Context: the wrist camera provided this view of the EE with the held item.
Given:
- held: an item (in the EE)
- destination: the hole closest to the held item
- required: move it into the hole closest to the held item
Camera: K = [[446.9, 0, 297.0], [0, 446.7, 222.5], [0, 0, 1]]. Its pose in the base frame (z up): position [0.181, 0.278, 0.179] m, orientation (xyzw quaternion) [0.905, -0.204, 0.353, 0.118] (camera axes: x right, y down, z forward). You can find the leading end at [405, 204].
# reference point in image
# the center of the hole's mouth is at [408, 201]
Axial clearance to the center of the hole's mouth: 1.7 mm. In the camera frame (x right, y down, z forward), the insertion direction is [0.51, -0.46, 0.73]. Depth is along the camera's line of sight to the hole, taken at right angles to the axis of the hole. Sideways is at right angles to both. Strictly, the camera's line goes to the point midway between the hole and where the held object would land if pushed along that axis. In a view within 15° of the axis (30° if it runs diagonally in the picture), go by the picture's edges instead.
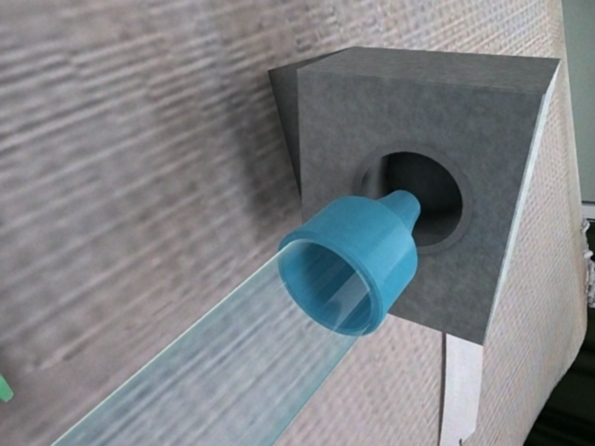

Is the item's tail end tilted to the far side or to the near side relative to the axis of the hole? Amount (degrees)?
8° to the far side
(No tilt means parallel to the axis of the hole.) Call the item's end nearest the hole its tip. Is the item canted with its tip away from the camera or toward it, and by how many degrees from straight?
Tip toward the camera, 8°
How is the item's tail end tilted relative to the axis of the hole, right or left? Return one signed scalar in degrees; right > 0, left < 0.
-4
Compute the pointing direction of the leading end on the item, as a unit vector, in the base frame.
[1.00, 0.05, -0.06]
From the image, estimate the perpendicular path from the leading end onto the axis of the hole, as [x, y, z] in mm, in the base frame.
[0.1, 0.2, 0.4]
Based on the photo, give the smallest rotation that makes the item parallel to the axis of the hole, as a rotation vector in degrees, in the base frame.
[-1, 8, -3]
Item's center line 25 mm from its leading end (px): [367, 243]
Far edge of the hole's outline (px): [382, 234]
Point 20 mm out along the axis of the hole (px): [386, 228]
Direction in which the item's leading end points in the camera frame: [0.61, -0.50, 0.62]
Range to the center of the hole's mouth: 15.6 cm
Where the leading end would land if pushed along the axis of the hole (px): [407, 201]
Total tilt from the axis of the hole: 9°
